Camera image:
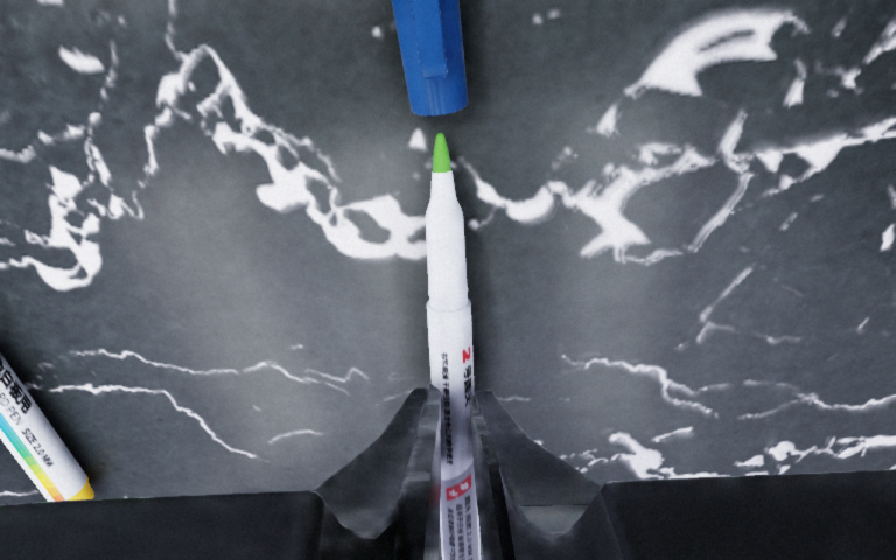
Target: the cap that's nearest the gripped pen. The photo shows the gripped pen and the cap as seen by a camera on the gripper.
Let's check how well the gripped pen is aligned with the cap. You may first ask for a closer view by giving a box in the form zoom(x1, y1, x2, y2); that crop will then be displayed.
zoom(330, 80, 540, 290)
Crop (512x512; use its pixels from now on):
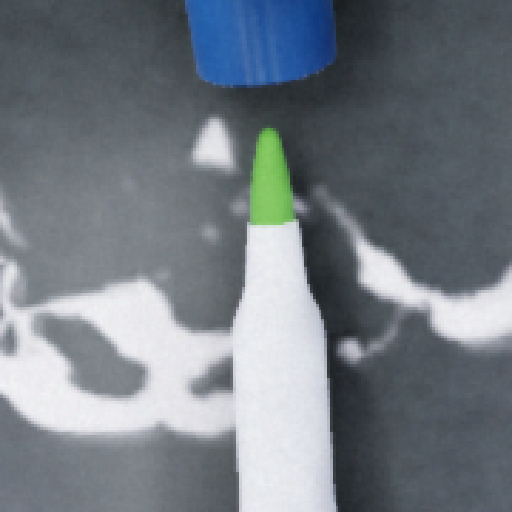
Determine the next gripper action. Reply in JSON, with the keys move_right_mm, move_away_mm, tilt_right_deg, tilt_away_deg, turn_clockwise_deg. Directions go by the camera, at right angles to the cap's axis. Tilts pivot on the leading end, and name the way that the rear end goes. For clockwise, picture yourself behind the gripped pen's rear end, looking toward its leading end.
{"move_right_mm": 0.6, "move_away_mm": -3.5, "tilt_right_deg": 5, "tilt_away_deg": 10, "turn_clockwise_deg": 0}
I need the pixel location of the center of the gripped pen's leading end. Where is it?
[268, 127]
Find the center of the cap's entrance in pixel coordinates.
[267, 63]
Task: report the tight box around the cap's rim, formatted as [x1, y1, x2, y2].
[207, 44, 327, 84]
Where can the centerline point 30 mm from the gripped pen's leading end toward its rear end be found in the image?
[285, 470]
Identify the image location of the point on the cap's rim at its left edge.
[207, 72]
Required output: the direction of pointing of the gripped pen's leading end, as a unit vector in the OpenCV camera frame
[-0.05, -0.92, -0.38]
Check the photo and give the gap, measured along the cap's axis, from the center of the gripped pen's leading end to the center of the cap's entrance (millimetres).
6 mm
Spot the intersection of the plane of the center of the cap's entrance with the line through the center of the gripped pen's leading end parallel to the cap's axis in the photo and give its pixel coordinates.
[257, 51]
